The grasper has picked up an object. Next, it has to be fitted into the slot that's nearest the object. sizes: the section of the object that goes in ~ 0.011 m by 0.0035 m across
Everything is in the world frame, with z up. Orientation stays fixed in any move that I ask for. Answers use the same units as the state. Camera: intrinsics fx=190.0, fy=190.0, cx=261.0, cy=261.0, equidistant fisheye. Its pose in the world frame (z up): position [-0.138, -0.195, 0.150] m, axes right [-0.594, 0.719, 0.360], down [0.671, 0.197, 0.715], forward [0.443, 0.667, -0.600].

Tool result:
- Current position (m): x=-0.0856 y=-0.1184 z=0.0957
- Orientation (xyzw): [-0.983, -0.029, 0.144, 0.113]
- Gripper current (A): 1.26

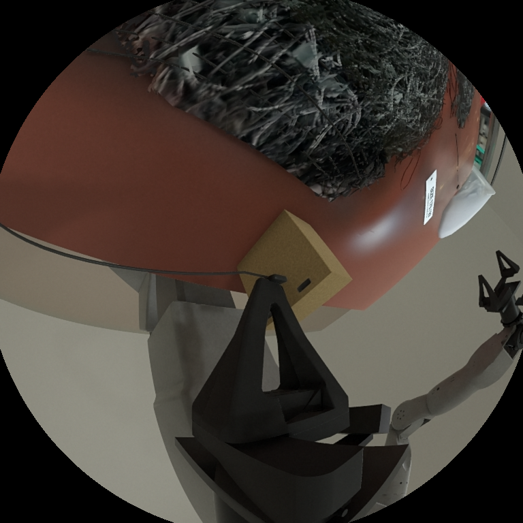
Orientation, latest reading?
[-0.983, -0.029, 0.144, 0.113]
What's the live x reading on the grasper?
-0.0856 m
